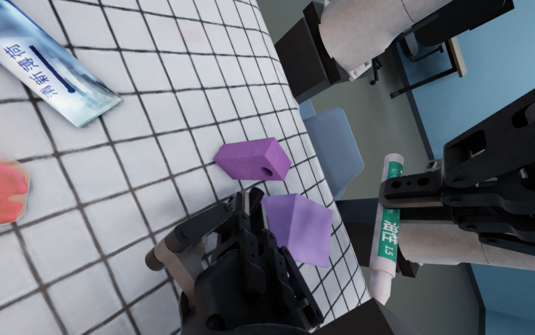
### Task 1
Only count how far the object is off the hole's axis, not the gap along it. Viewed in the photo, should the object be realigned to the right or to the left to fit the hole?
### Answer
Left
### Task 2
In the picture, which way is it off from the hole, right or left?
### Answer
right
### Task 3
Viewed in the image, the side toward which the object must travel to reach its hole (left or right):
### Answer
Left
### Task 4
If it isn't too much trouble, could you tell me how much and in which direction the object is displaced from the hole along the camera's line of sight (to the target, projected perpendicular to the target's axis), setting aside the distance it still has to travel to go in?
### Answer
4.4 mm away from the camera
